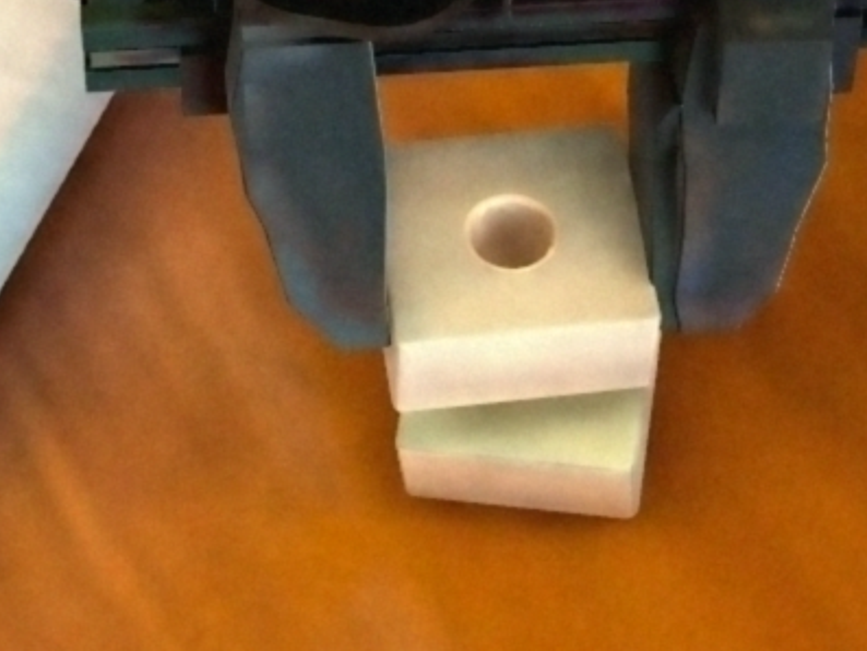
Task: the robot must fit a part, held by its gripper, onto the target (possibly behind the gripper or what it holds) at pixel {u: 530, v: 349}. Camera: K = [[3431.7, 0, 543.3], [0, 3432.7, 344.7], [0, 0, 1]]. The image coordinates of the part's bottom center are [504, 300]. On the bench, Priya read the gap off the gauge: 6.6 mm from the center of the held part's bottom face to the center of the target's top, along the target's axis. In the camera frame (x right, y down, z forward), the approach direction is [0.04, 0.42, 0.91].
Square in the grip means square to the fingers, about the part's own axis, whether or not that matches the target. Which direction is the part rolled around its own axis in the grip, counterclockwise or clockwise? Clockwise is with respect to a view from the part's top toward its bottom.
counterclockwise
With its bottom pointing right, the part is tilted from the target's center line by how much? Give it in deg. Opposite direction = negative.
-7
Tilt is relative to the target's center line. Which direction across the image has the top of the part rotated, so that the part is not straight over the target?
Right
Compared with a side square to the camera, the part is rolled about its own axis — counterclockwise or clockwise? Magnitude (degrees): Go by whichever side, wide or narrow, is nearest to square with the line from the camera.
counterclockwise, 13 deg
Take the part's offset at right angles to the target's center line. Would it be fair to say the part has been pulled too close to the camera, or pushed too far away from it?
pushed
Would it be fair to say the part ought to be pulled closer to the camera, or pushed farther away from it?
pulled
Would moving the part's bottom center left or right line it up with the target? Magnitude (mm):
right, 2.4 mm
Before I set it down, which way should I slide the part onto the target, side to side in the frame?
Right
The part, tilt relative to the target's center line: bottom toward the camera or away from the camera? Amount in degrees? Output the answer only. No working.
toward, 9 deg
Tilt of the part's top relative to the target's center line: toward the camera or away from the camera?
away
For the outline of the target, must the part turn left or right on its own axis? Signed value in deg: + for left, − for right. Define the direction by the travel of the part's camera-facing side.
17
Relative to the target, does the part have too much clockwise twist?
No.
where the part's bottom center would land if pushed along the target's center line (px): [507, 324]
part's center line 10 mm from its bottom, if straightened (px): [500, 264]
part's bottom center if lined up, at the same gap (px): [527, 325]
